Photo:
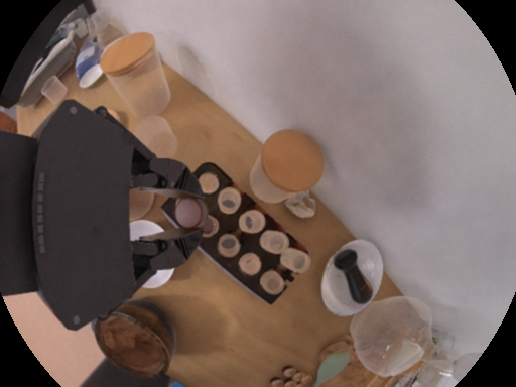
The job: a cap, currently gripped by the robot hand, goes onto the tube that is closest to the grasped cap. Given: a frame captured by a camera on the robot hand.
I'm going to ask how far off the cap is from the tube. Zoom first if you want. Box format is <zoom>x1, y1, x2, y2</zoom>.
<zoom>150, 160, 260, 270</zoom>
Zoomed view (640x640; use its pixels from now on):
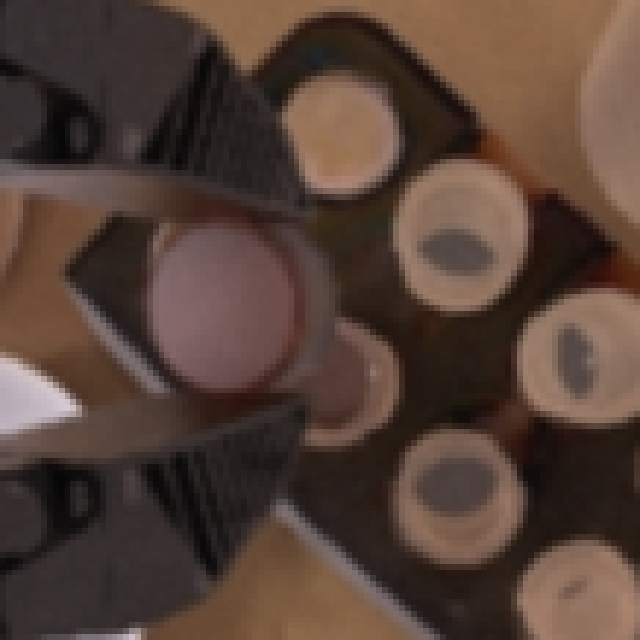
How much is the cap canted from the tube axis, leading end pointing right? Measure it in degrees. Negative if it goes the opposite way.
15
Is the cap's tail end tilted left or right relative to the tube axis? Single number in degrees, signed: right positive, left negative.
-15
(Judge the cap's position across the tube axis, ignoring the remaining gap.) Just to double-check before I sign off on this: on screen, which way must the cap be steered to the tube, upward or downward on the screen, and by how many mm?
Downward, 13.1 mm
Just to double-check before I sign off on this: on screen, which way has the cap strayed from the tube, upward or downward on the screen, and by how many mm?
Upward, 13.1 mm
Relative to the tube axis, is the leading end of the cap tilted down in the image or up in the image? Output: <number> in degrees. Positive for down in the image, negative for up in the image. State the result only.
-6
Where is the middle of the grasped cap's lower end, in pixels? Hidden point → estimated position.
(257, 304)
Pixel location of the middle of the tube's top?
(320, 381)
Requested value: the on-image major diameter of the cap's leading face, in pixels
178 px
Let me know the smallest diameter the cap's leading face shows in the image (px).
158 px
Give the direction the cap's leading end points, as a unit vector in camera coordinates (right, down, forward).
[0.08, 0.06, 0.99]
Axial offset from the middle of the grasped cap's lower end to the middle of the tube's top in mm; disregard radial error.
Hard to tell from nearly end-on: roughly 26 to 50 mm. A side view would help.
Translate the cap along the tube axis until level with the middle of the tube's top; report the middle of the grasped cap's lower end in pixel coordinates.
(286, 316)
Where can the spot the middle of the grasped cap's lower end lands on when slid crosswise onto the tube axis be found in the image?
(297, 381)
